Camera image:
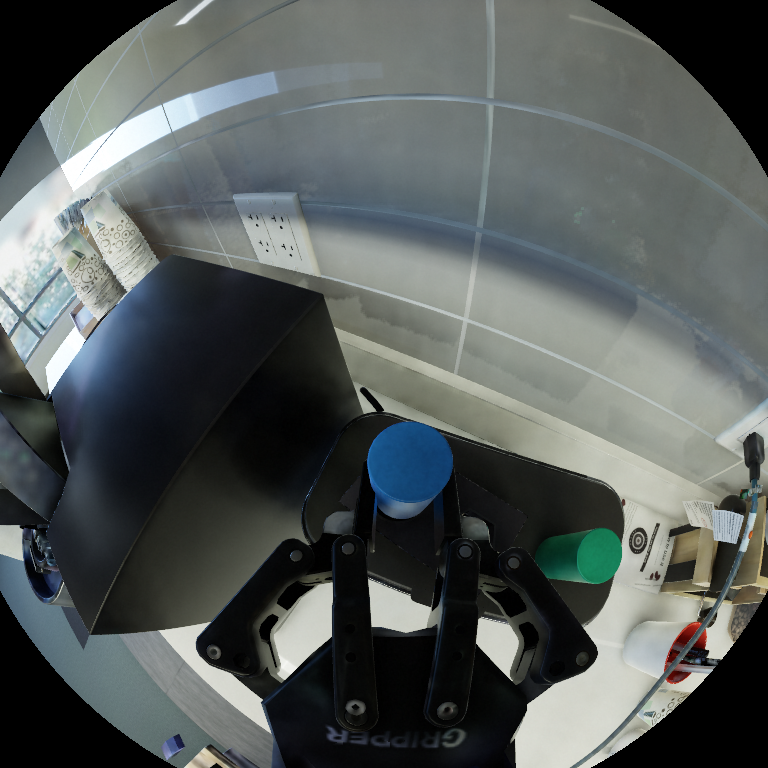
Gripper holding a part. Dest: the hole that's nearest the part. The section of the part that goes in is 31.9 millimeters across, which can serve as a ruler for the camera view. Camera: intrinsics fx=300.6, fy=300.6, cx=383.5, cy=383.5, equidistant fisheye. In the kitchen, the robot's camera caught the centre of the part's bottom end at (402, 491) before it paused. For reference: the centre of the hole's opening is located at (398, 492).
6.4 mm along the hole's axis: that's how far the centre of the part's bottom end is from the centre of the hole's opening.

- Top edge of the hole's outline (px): (398, 464)
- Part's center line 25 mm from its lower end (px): (405, 482)
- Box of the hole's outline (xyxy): [369, 465, 427, 520]
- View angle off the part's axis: 10°
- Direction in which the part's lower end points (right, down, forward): [0.01, 0.51, 0.86]
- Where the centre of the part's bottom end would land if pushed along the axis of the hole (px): (402, 493)
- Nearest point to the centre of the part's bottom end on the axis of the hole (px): (398, 490)
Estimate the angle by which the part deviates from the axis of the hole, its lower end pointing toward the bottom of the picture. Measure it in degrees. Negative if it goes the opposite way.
-1
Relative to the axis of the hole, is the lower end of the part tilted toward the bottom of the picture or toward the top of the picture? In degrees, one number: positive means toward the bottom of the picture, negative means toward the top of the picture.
-1
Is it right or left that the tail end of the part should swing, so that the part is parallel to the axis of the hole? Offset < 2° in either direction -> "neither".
Left
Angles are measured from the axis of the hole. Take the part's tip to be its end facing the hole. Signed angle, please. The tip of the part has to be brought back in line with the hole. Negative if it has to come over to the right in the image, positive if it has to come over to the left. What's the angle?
-5°
